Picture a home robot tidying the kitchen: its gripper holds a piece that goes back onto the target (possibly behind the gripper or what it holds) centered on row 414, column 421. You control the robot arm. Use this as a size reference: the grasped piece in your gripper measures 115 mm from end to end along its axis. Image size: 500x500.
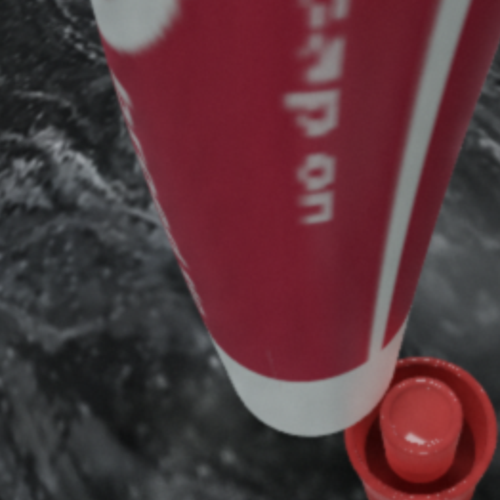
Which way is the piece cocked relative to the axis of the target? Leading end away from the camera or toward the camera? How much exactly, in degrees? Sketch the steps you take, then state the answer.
If it were straight, the piece would be seen about 25° from end-on
It's seen about 19° from end-on
Its rear end leans 25 - 19 = 6° toward the camera, so its leading end points away from the camera
Final answer: away, 6°
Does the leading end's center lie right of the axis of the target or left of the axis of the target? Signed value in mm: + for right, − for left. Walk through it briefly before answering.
Leading end at [312, 353], target at [421, 414]
Gap along the axis ≈ 12.1 mm
Pushed straight on, it lands at [325, 396]
Its miss has a component of 92.7 px left
Scale that way ≈ 8.66 px/mm
Offset = 92.7 / 8.66 = 10.7 mm
Final answer: -10.7
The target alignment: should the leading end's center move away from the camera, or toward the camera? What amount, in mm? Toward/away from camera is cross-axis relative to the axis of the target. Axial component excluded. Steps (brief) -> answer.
Leading end at [312, 353], target at [421, 414]
Gap along the axis ≈ 12.1 mm
Pushed straight on, it lands at [325, 396]
Its miss has a component of 32.9 px away from the camera
Scale that way ≈ 8.36 px/mm
Offset = 32.9 / 8.36 = 3.9 mm
Final answer: toward, 3.9 mm
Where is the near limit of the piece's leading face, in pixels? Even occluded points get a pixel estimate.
[321, 437]
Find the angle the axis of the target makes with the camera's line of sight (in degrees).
19°
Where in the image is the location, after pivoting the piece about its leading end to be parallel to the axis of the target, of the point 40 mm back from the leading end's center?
[246, 42]
